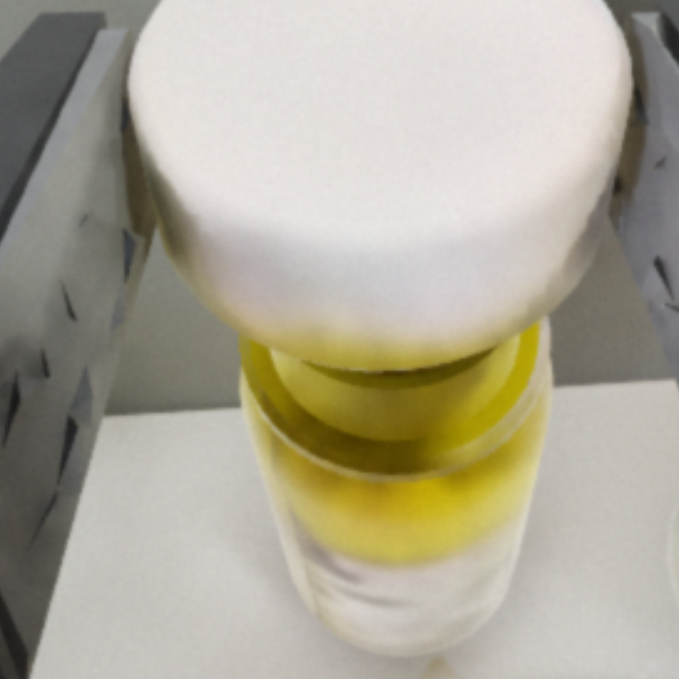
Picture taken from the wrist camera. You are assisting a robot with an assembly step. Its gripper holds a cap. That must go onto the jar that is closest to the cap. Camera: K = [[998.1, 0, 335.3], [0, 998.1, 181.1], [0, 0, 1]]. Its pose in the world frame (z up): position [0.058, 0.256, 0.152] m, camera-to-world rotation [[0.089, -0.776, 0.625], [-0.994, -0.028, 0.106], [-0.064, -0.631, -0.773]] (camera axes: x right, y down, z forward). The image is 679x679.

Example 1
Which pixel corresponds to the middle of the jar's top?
[390, 266]
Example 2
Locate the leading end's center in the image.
[379, 188]
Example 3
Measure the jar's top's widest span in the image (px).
271 px
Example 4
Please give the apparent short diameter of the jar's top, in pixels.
225 px
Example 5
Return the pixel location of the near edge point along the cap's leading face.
[387, 382]
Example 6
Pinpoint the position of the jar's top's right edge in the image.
[527, 261]
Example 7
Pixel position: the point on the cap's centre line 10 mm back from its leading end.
[377, 85]
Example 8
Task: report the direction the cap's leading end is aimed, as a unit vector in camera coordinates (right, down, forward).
[0.04, 0.66, 0.75]
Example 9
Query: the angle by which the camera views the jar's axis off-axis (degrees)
34°
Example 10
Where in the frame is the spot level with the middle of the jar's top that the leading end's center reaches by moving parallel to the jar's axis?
[387, 353]
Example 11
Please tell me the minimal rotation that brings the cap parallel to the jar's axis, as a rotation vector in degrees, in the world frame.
[-1, -2, 0]
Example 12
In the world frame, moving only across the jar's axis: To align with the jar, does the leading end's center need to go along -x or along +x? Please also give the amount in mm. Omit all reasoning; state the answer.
+x, 9.4 mm
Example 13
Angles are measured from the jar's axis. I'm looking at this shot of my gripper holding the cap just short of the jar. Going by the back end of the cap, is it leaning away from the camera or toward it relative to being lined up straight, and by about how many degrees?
Away from the camera, 2°
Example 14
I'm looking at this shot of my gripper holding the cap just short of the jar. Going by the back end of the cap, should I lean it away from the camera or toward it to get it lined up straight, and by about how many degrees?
Toward the camera, 2°
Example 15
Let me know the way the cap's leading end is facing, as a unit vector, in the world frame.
[-0.04, 0.02, -1.00]
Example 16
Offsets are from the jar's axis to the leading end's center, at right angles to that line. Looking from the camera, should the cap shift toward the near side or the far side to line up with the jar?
Far side
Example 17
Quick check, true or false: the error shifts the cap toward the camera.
True
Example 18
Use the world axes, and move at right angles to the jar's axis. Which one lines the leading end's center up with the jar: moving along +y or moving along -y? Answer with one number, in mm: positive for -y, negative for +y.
-0.2
